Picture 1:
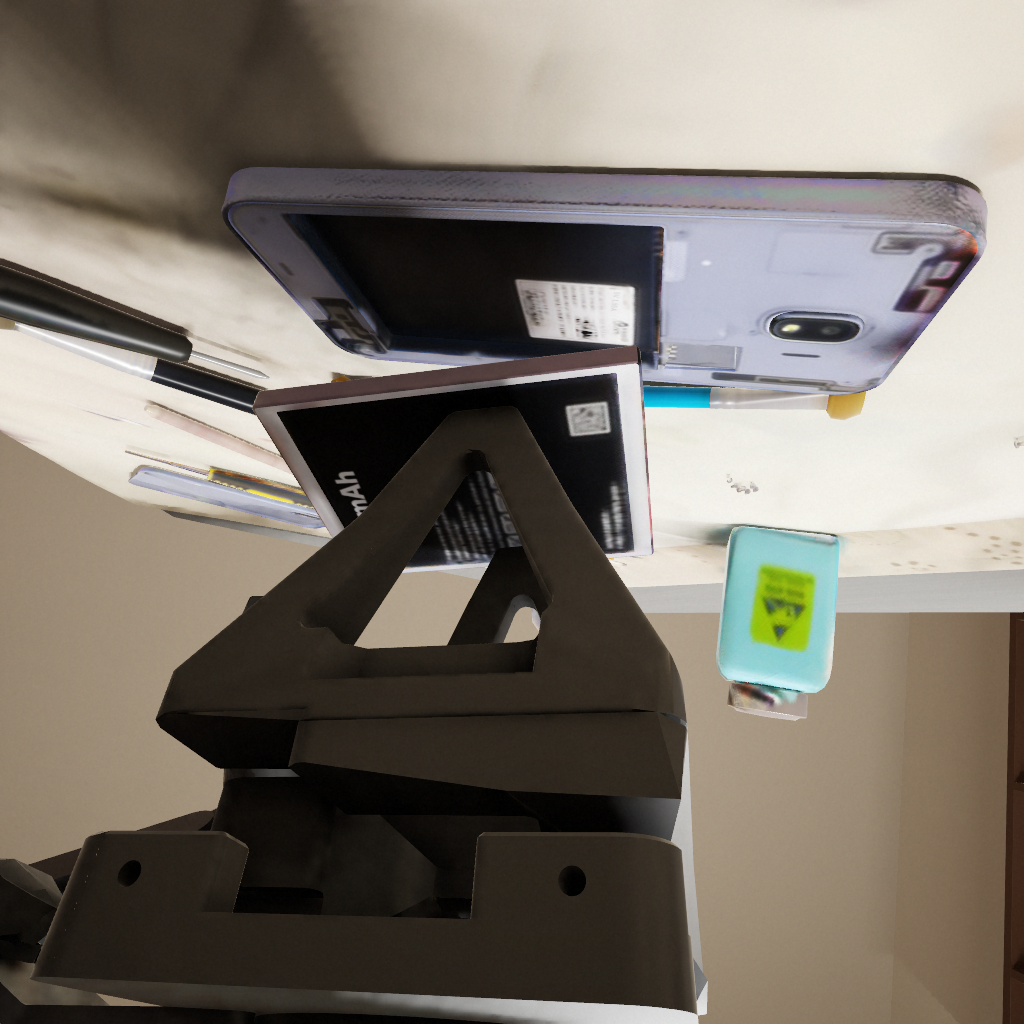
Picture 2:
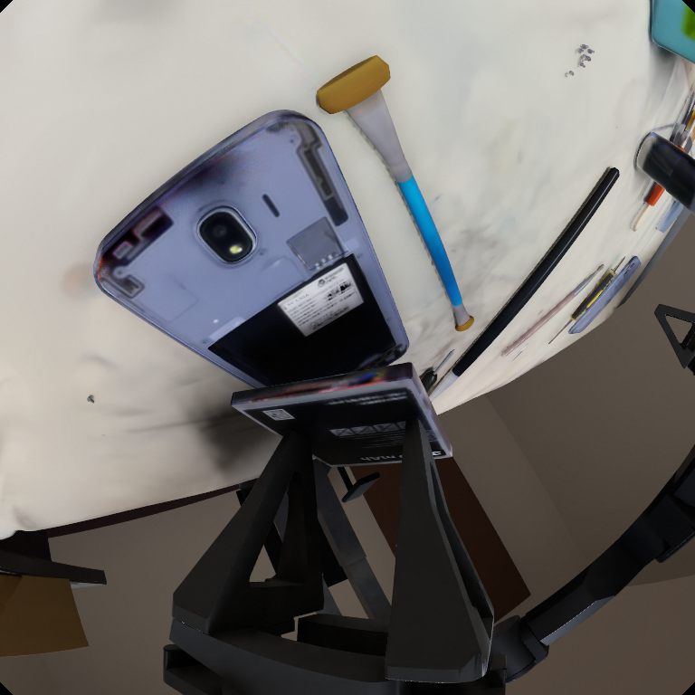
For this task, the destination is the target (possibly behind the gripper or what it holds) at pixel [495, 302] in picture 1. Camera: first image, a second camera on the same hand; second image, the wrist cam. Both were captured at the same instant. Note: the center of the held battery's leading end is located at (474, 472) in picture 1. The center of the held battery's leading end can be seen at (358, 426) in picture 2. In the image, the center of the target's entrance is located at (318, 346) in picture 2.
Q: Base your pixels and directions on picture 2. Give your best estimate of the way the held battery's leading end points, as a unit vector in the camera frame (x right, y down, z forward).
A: [0.06, -0.82, 0.57]
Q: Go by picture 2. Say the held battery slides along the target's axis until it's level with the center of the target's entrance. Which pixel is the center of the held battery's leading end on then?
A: (317, 344)
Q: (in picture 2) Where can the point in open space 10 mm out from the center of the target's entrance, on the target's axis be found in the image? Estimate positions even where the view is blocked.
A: (326, 363)
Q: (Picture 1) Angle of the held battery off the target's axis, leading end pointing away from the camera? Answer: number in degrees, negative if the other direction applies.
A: 27.8
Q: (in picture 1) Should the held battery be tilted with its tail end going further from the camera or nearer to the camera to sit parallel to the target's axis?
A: Further
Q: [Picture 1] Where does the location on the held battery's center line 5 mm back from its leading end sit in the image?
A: (472, 488)
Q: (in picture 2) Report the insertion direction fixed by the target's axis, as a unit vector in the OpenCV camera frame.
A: [-0.42, -0.75, 0.51]
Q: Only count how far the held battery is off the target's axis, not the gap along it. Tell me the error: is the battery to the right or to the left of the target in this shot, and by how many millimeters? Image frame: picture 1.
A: To the right, 1.9 millimeters
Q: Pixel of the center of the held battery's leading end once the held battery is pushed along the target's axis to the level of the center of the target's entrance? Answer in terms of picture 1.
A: (503, 303)
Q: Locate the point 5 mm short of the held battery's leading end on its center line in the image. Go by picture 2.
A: (358, 438)
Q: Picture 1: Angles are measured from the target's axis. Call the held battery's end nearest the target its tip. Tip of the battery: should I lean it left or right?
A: Right.
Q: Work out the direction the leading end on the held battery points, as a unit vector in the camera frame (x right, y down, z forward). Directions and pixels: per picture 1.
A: [0.04, -0.77, 0.63]
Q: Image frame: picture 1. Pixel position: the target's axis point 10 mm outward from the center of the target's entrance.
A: (489, 340)
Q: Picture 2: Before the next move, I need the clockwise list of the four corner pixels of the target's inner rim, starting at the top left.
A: (205, 348), (354, 251), (397, 344), (296, 404)
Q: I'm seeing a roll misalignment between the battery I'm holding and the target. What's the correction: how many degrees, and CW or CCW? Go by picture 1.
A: 3.4° CW
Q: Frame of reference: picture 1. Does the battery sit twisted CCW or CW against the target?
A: It sits twisted 3.4° CCW.
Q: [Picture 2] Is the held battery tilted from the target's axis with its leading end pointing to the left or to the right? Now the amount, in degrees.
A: 27.2° right
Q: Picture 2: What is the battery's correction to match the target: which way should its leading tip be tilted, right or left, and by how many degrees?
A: Left, 27.2 degrees
